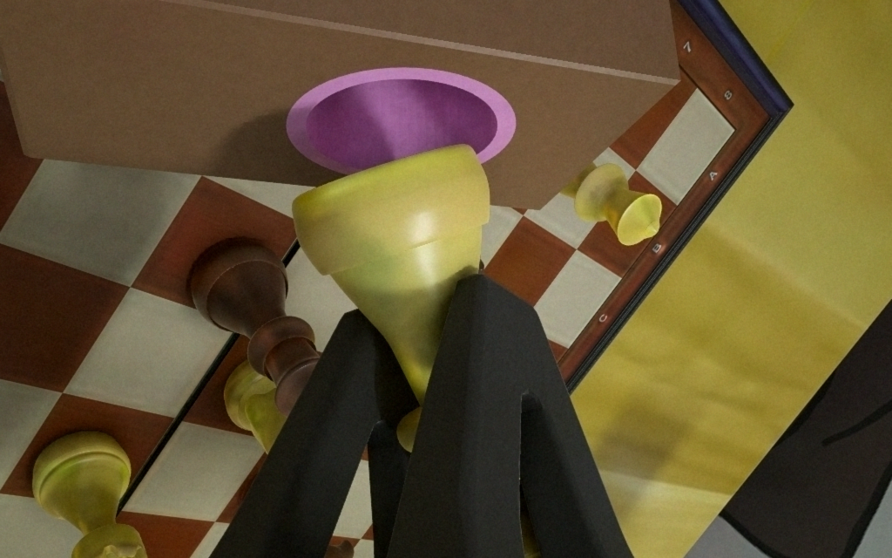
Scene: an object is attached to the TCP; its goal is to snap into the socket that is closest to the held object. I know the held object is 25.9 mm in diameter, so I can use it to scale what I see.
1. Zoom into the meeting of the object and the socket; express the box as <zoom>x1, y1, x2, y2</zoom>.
<zoom>0, 0, 550, 550</zoom>
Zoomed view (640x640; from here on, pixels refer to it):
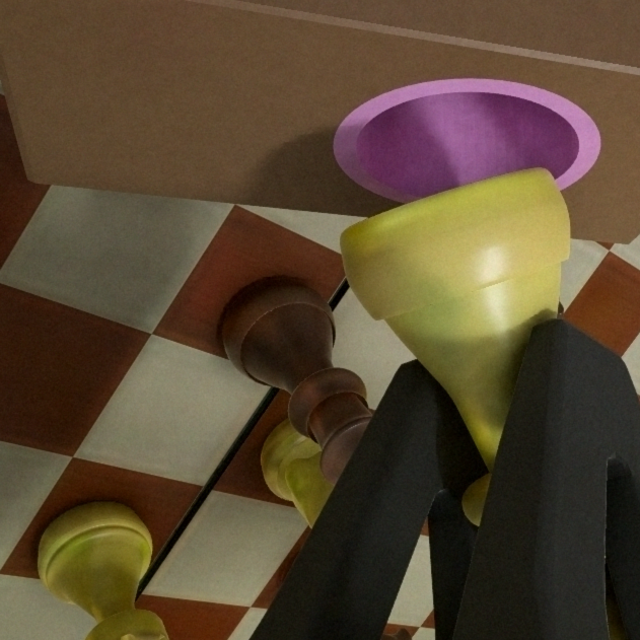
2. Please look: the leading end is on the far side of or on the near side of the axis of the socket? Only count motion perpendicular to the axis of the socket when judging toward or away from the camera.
Near side
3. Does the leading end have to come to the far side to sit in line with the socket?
Yes
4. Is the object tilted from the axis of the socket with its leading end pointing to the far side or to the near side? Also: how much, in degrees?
22 degrees to the near side
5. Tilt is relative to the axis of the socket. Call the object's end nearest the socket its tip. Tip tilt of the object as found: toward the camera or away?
As found, the tip is tilted 22° toward the camera.
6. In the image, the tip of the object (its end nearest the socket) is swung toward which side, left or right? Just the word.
left
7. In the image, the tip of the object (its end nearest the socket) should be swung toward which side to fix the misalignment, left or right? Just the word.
right
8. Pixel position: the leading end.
[443, 200]
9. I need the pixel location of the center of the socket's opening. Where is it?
[468, 152]
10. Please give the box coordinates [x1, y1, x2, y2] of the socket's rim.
[355, 92, 579, 201]
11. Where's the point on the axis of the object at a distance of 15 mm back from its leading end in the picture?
[484, 327]
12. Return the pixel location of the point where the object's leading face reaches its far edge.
[434, 211]
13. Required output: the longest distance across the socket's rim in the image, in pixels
224
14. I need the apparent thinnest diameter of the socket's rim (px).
109
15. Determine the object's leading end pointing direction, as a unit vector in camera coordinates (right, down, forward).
[-0.31, -0.95, -0.07]
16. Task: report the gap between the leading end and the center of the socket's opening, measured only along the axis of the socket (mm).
8
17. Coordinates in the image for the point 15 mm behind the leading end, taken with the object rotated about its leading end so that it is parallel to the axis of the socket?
[445, 326]
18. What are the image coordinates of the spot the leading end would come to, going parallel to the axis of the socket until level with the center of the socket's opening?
[442, 135]
